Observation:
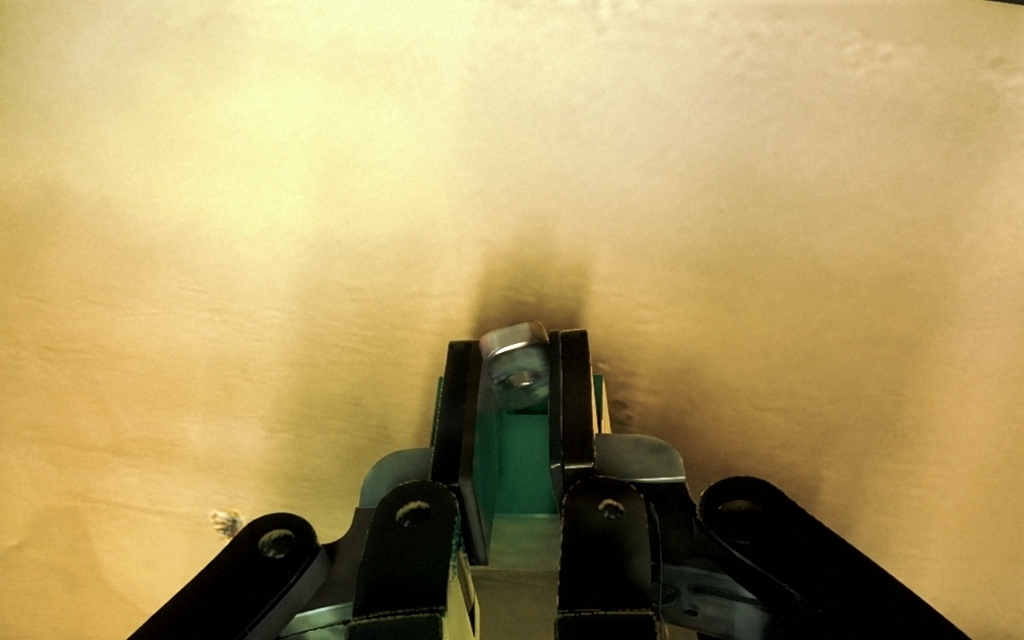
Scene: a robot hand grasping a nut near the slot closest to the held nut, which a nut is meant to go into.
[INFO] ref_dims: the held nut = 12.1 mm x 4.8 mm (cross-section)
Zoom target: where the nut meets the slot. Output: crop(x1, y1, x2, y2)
crop(450, 260, 630, 440)
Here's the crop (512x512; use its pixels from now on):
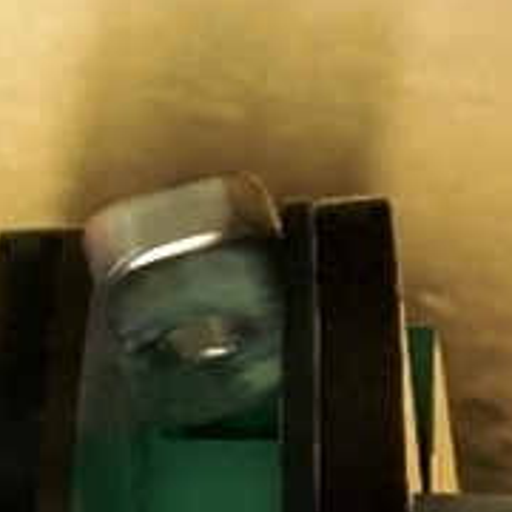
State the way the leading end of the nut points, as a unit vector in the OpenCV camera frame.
[0.12, 0.48, 0.87]
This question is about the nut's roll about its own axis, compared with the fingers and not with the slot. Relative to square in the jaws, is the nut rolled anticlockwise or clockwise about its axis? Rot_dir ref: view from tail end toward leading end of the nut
anticlockwise
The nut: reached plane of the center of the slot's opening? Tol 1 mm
no
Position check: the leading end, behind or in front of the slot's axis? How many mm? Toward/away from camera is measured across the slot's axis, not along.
0.2 mm in front
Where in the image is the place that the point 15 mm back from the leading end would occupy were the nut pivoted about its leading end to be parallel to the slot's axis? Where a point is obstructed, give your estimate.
[188, 272]
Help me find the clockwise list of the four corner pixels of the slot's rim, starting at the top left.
[164, 365], [352, 363], [349, 440], [157, 441]
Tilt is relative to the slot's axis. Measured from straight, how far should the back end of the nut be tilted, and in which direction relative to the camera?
6°, away from the camera
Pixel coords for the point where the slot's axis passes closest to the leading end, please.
[249, 377]
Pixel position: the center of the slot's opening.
[255, 402]
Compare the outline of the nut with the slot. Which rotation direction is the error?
Counterclockwise
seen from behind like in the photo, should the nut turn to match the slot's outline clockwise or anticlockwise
clockwise
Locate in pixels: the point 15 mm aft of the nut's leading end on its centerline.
[194, 292]
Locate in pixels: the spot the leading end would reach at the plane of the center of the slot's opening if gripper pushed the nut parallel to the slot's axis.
[225, 412]
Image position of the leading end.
[219, 387]
